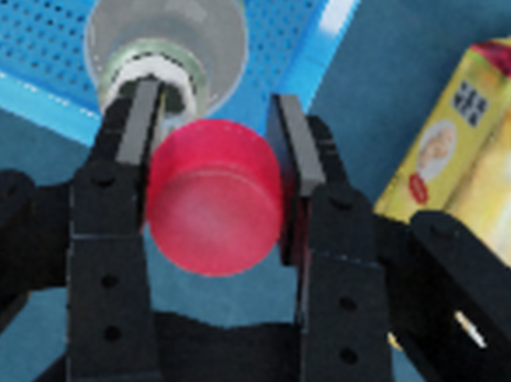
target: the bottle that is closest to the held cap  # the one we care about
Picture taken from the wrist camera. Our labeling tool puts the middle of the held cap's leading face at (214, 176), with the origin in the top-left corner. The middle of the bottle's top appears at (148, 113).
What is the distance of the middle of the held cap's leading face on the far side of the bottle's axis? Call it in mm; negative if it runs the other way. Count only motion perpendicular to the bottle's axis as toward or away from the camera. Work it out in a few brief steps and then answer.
Leading end at (214, 176), bottle at (148, 113)
Gap along the axis ≈ 25.0 mm
Pushed straight on, it lands at (214, 130)
Its miss has a component of 8.2 px away from the camera
Scale that way ≈ 3.52 px/mm
Offset = 8.2 / 3.52 = 2.3 mm
Answer: 2.3

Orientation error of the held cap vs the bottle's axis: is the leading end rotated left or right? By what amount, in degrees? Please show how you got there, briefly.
Leading end at (214, 176)
10 mm back along its center line: (214, 204)
If it were straight, that would be at (214, 198)
The difference has a component of 1.4 px right
At about 4.52 px/mm, that's 1.4 / 4.52 = 0.3 mm
Its back end leans asin(0.3 / 10) = 2° that way, so its leading end points left
Answer: Left, 2°
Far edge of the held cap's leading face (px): (206, 230)
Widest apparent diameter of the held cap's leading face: 130 px
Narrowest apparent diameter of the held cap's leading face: 113 px
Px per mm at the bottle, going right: 3.6
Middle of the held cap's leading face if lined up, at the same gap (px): (136, 155)
